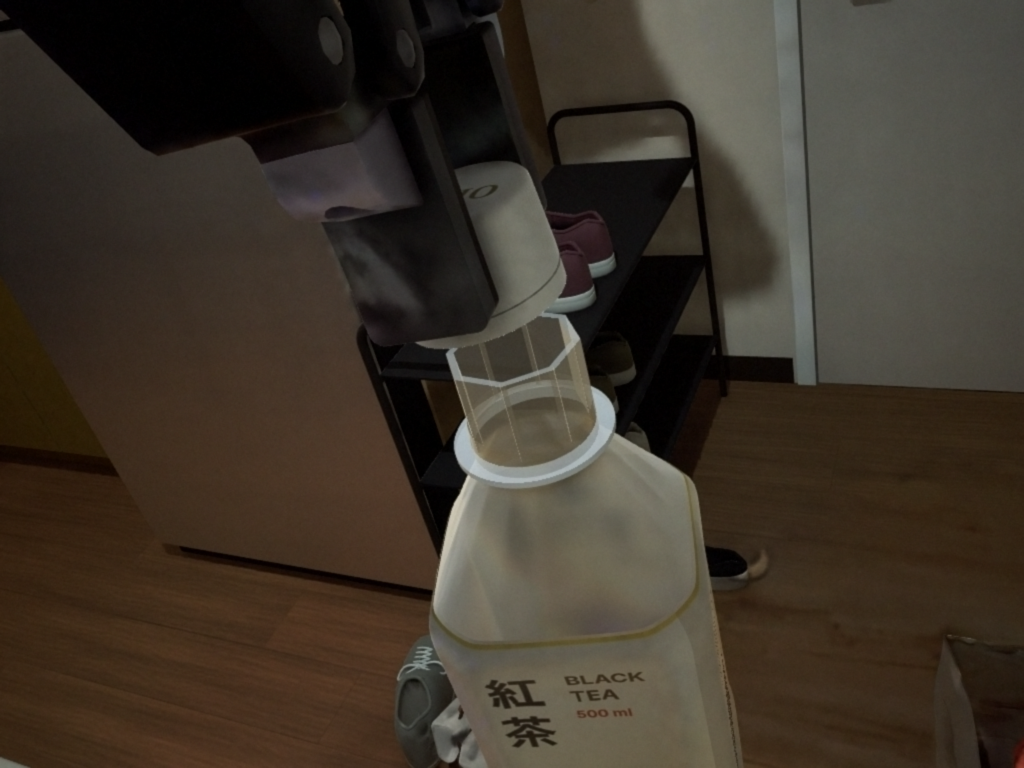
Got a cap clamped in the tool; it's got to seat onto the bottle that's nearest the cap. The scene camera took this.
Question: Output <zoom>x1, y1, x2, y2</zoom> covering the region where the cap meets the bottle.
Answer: <zoom>350, 110, 610, 370</zoom>
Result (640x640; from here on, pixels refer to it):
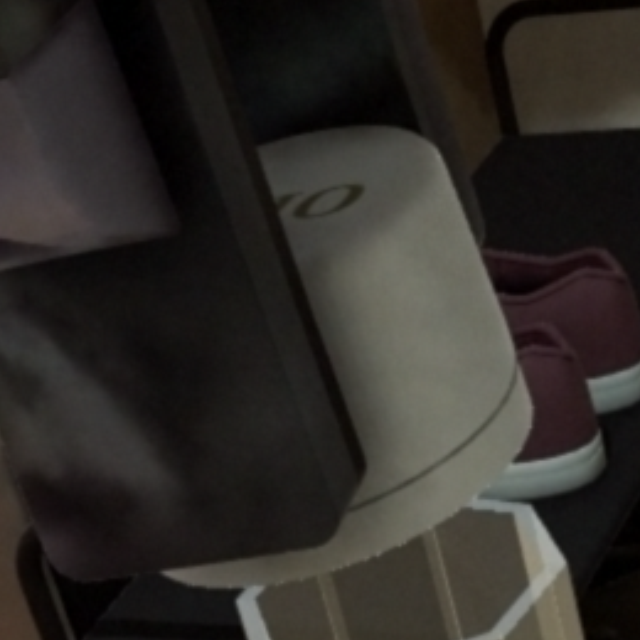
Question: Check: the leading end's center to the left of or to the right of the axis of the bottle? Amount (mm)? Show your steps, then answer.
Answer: Leading end at (335, 471), bottle at (397, 581)
Gap along the axis ≈ 9.0 mm
Pushed straight on, it lands at (363, 571)
Its miss has a component of 30.8 px left
Scale that way ≈ 13.13 px/mm
Offset = 30.8 / 13.13 = 2.3 mm
So: left, 2.3 mm
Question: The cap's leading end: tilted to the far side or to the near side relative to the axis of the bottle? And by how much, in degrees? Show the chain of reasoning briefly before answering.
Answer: If it were straight, the cap would be seen about 62° from end-on
It's seen about 65° from end-on
Its back end leans 65 - 62 = 3° to the far side, so its leading end points to the near side
So: near side, 3°
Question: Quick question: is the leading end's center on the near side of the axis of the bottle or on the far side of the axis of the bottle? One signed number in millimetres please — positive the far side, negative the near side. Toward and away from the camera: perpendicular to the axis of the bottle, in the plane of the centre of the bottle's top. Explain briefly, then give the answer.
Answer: Leading end at (335, 471), bottle at (397, 581)
Gap along the axis ≈ 9.0 mm
Pushed straight on, it lands at (363, 571)
Its miss has a component of 18.2 px to the far side
Scale that way ≈ 6.71 px/mm
Offset = 18.2 / 6.71 = 2.7 mm
So: 2.7
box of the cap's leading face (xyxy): [142, 364, 534, 591]
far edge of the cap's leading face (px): (314, 389)
